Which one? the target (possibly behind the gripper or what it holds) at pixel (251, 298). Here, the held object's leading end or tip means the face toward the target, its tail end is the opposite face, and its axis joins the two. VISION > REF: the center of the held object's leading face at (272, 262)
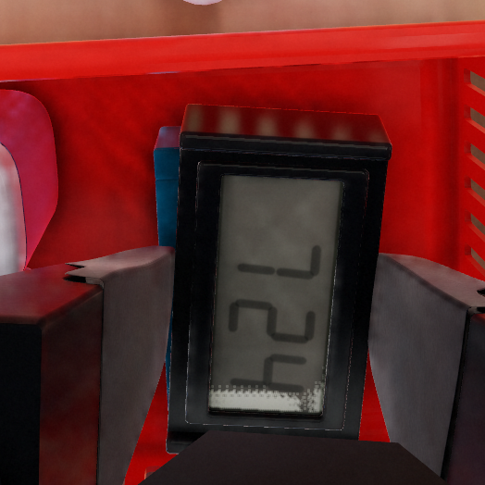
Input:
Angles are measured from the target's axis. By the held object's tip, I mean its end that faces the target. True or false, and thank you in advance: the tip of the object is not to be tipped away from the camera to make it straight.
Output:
False
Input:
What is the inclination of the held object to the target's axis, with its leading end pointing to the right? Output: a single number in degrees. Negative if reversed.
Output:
1
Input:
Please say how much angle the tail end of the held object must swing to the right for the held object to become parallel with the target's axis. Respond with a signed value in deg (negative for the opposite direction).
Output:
1
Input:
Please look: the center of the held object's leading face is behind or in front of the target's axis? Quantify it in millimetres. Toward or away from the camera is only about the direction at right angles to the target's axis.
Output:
in front, 8.4 mm
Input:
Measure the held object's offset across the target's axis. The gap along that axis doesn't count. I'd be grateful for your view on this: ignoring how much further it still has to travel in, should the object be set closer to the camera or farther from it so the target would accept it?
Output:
farther
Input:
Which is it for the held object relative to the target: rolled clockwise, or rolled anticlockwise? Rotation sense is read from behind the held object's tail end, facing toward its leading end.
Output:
clockwise
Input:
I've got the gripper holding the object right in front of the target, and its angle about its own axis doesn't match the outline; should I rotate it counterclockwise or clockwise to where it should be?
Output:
Rotate it 5° counterclockwise.
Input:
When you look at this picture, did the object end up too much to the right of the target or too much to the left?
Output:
right
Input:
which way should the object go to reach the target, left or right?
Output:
left
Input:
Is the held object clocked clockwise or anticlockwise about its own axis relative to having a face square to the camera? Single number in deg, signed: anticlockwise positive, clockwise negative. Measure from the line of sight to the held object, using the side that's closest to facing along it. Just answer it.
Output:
-6
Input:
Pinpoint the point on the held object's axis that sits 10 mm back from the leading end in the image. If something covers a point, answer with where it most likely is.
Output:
(273, 291)
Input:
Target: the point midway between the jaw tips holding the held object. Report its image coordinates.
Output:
(273, 270)
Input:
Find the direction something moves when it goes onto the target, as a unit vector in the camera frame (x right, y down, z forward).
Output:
[-0.03, -0.19, 0.98]
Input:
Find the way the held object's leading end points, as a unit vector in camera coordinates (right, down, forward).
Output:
[-0.02, -0.25, 0.97]
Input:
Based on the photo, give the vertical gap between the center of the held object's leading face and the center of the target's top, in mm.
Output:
3.3 mm
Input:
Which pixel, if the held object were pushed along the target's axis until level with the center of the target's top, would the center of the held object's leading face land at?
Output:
(271, 254)
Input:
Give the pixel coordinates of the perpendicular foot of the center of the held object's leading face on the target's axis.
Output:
(252, 307)
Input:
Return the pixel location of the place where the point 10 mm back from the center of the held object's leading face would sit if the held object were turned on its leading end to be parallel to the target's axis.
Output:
(274, 288)
